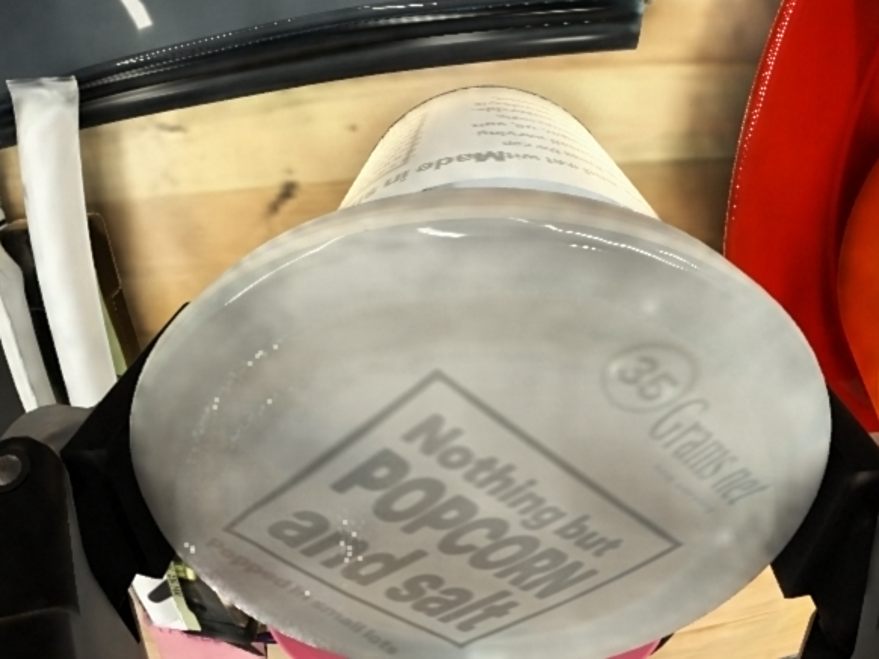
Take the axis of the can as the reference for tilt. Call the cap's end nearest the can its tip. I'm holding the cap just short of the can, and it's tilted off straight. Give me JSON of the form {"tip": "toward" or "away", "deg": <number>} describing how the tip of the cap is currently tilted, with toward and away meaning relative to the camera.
{"tip": "toward", "deg": 5}
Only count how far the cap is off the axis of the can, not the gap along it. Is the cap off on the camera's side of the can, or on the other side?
the camera's side
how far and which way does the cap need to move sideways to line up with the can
3 mm right
